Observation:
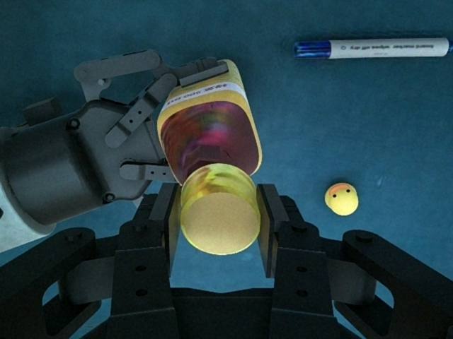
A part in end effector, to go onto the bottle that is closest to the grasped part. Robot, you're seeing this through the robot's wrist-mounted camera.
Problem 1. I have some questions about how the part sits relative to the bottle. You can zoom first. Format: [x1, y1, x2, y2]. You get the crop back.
[130, 100, 270, 240]
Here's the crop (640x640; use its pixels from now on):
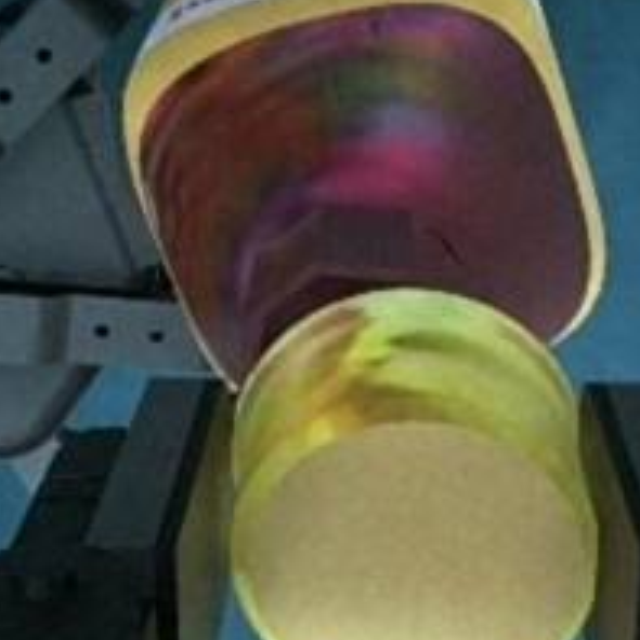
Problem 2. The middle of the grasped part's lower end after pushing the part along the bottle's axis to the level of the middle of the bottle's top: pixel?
[407, 319]
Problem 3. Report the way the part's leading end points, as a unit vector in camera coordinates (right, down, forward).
[-0.03, -0.40, 0.92]
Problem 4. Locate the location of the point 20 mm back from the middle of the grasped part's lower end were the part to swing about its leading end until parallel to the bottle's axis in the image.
[407, 554]
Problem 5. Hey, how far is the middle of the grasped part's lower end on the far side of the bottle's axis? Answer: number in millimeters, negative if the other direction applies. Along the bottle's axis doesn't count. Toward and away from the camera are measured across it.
-6.6
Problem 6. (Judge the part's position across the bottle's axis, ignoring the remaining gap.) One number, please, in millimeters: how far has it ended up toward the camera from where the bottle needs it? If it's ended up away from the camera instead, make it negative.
+6.6 mm
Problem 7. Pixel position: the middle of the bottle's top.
[353, 371]
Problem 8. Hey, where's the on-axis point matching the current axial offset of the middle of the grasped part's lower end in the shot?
[345, 501]
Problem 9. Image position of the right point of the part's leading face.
[580, 447]
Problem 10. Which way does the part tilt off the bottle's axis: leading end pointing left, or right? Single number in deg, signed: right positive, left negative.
-1
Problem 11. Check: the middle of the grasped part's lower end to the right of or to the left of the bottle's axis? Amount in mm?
right, 5.8 mm
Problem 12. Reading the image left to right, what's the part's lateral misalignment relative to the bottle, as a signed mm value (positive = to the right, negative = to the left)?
+5.8 mm
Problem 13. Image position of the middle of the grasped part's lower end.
[407, 443]
